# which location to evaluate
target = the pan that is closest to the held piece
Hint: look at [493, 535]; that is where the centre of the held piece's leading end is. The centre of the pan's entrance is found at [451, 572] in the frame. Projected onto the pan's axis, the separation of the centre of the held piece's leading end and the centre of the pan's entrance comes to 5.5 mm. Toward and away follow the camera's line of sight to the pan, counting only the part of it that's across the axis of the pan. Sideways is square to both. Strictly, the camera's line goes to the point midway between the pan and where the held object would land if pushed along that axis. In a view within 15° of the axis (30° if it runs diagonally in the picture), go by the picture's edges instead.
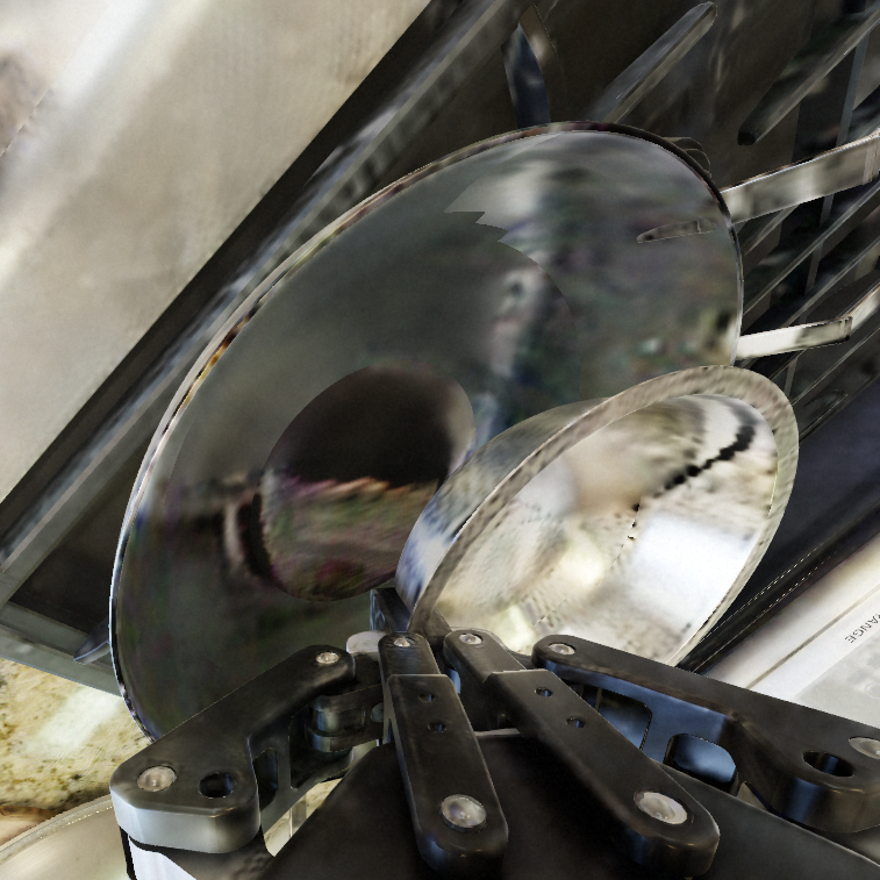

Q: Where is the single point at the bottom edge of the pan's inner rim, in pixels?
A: [260, 786]
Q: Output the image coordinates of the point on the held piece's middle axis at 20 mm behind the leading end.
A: [530, 562]
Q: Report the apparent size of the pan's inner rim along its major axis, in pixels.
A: 767
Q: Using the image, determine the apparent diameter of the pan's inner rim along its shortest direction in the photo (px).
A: 439
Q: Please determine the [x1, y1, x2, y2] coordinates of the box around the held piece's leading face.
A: [410, 442, 572, 613]
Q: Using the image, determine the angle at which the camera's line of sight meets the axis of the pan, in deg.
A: 58
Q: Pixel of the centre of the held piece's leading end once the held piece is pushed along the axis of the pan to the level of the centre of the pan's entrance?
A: [482, 528]
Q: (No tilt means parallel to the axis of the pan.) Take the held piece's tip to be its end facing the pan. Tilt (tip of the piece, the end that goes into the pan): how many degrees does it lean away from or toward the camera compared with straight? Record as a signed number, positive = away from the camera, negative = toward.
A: 9°
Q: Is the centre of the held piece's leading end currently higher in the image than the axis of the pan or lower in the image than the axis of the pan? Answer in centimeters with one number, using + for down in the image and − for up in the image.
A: -2.0
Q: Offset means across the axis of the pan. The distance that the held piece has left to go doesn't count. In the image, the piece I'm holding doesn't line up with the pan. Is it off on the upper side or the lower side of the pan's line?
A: upper
